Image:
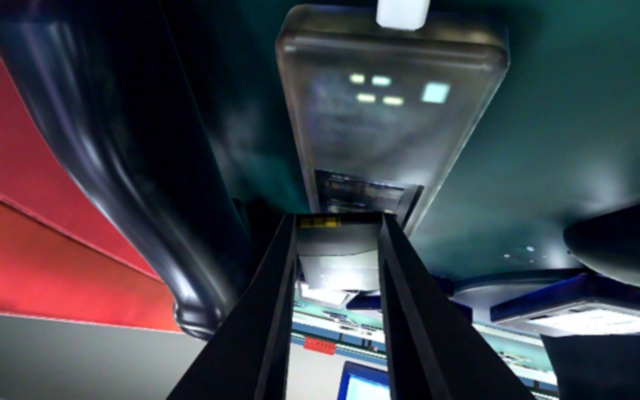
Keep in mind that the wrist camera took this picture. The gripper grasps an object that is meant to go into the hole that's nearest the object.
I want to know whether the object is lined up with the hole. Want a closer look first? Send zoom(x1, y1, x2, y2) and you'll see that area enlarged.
zoom(240, 90, 480, 330)
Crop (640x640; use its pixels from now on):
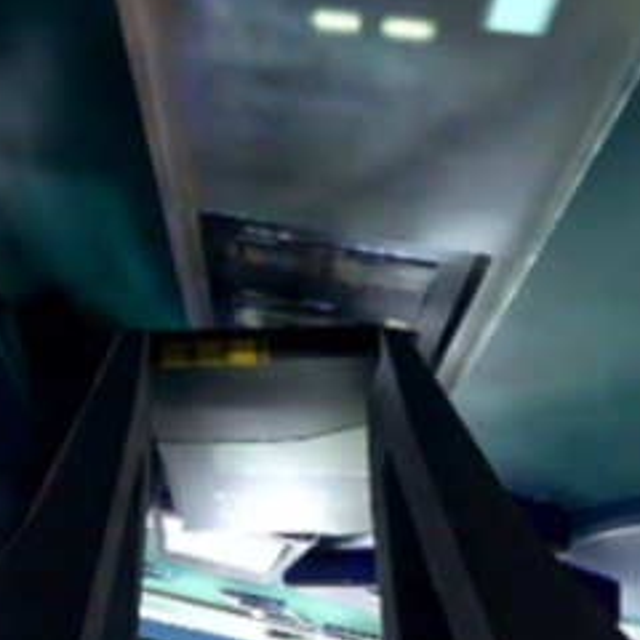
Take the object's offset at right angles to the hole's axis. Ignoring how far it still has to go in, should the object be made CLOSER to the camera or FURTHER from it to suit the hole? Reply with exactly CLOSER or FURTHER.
CLOSER
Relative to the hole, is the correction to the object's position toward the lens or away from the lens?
Toward the lens
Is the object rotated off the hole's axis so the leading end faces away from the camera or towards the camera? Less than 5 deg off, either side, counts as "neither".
away
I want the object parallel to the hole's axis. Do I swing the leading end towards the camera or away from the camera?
towards
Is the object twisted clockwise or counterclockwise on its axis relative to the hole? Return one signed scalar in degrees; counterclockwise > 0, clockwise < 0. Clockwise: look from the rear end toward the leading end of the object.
1.8
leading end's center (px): (263, 421)
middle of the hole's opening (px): (327, 328)
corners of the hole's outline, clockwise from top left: (194, 209), (496, 254), (419, 410), (221, 373)
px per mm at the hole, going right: 6.6
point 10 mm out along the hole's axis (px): (316, 388)
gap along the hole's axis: 13 mm
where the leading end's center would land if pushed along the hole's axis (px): (278, 350)
